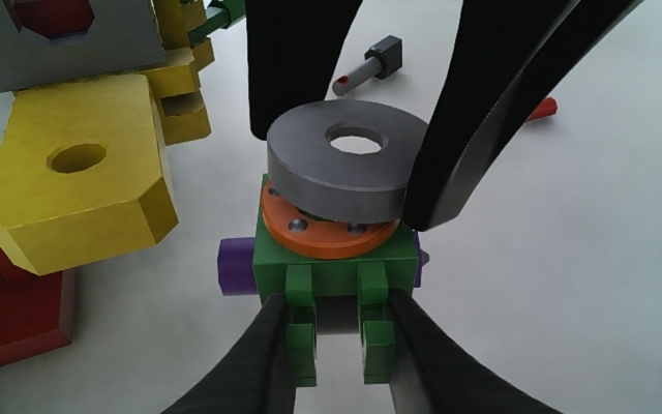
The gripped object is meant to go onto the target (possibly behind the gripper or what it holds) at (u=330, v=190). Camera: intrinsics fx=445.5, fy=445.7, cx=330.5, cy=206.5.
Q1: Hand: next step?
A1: Swing the gripped object's tail end 6 degrees left and 6 degrees toward the camera, pivoting on its lower end. Move the gripped object 6.3 mm left and 2.5 mm toward the camera. Then slide it straight on.

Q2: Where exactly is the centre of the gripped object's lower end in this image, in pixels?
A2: (353, 170)

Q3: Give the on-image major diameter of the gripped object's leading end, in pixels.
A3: 170 px

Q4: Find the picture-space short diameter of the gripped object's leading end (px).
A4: 94 px

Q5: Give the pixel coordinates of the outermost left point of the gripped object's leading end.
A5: (268, 165)

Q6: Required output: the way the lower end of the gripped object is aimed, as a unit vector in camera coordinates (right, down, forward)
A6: [-0.06, 0.79, 0.61]

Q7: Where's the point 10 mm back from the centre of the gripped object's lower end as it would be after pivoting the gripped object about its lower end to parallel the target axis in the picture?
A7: (353, 140)

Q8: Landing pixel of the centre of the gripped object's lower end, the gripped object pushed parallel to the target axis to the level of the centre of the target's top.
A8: (352, 183)
